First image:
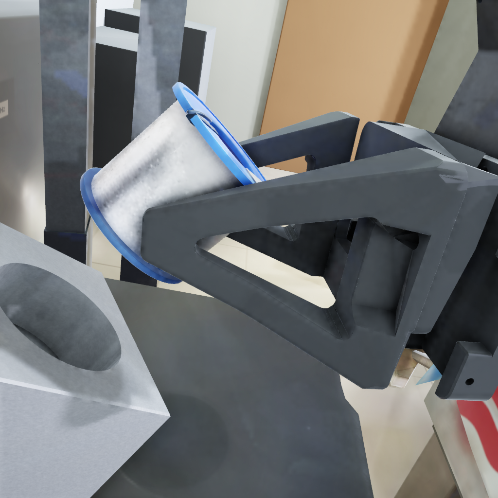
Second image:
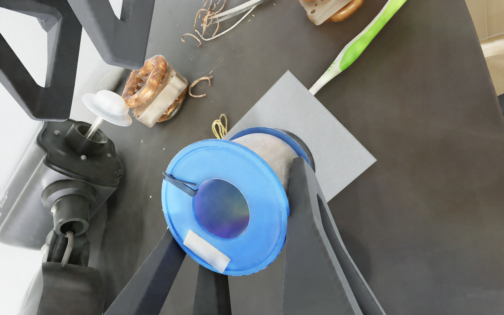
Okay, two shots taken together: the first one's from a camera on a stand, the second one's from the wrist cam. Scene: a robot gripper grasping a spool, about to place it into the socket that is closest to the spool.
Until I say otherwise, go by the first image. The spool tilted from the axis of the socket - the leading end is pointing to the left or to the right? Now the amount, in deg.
6° left

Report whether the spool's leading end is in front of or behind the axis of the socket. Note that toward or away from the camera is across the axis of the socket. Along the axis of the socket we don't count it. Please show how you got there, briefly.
The first image: leading end at (137, 227), socket at (62, 314)
The second image: leading end at (263, 177), socket at (272, 170)
Let g be the gap along the axis, d the offset away from the first image's camera, and s the offset to the right in the first image
s ≈ -1.9 mm
In the first image it looks 35.7 mm out along the axis: 0.9 g + 0.43 d = 35.7
In the second image it looks 5.5 mm out along the axis: 0.23 g - 0.84 d + 0.49 s = 5.5
Solving: g = 38.3 mm, d = 2.8 mm
Answer: behind

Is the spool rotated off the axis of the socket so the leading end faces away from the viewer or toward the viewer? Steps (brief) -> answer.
If it were straight, the spool would be seen about 78° from end-on
It's seen about 68° from end-on
Its rear end leans 78 - 68 = 10° toward the viewer, so its leading end points away from the viewer
Answer: away
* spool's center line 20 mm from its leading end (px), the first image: (181, 189)
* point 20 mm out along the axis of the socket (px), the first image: (102, 271)
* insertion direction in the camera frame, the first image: [-0.69, 0.72, 0.07]
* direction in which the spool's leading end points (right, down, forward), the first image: [-0.77, 0.60, 0.21]
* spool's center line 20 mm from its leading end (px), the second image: (245, 190)
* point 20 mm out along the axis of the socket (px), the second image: (265, 175)
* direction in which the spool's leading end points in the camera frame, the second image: [0.39, -0.22, 0.89]
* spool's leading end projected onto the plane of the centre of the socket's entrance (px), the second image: (277, 166)
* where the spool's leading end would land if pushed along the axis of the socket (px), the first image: (61, 307)
